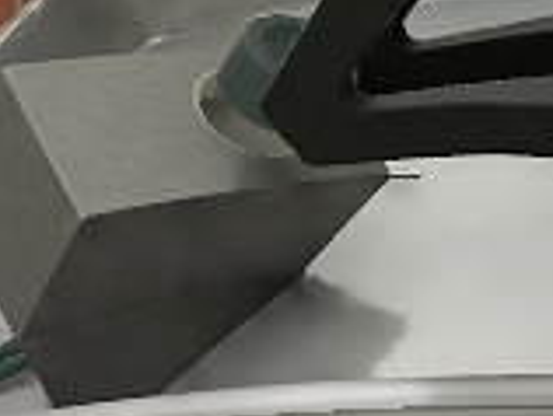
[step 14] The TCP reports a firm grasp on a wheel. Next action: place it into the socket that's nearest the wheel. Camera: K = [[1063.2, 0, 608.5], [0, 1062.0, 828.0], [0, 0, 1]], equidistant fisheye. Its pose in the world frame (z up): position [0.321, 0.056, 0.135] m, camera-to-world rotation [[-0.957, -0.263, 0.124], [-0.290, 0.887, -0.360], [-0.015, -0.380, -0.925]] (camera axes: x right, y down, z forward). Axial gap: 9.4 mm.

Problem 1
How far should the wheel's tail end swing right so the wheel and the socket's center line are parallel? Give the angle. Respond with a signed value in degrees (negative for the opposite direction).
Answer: 4
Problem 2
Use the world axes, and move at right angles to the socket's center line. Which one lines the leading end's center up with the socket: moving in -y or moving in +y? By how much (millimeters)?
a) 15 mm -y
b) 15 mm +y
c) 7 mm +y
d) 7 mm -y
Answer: d
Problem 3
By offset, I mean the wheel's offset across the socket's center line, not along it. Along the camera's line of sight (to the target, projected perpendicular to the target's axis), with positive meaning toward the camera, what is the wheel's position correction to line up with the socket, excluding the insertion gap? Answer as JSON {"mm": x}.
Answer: {"mm": -7}
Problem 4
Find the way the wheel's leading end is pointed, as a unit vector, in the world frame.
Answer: [0.63, 0.16, -0.76]
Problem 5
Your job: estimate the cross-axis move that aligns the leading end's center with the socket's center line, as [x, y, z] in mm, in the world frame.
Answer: [1.8, -6.5, 0.4]
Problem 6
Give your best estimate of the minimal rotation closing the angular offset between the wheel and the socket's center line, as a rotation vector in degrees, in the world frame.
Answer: [0, -4, -1]
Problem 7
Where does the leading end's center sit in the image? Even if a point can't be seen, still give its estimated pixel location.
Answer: x=272, y=97
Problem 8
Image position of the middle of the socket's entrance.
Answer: x=254, y=112
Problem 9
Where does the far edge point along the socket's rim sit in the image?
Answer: x=275, y=85
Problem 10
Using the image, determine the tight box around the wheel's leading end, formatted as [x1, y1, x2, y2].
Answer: [215, 58, 327, 138]
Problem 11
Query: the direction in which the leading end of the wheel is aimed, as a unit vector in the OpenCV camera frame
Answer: [-0.64, 0.26, 0.72]
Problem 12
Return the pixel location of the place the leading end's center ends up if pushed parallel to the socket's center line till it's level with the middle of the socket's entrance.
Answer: x=244, y=132
